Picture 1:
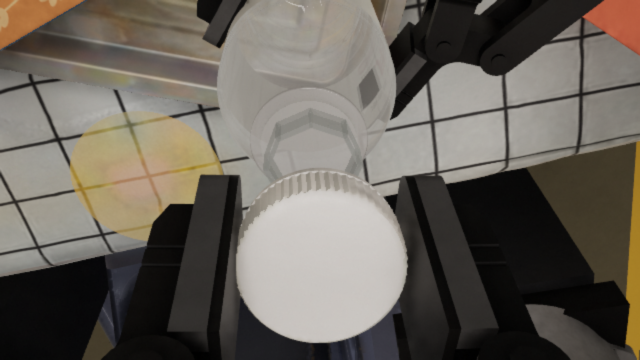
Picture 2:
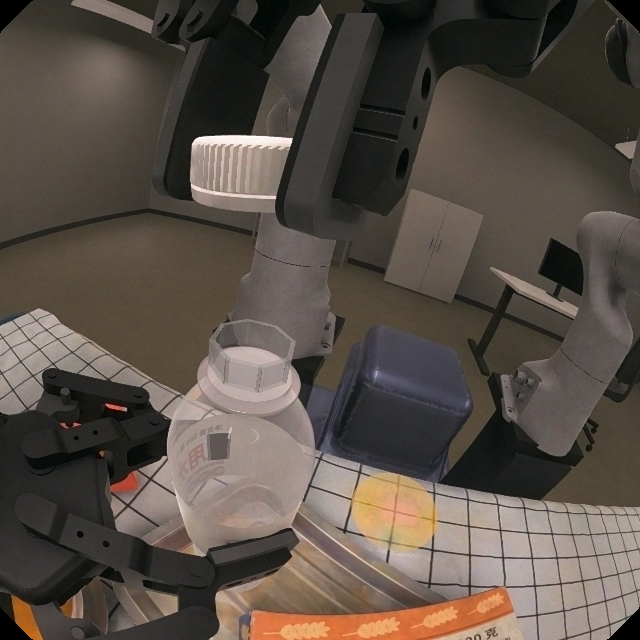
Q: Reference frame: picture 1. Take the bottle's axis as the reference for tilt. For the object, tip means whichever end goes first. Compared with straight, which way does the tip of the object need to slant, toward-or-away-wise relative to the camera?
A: Toward the camera

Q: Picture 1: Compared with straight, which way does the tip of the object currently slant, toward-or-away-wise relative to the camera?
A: Away from the camera

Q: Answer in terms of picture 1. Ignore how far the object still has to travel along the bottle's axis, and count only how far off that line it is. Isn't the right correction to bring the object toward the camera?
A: No

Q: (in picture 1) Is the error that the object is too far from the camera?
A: No
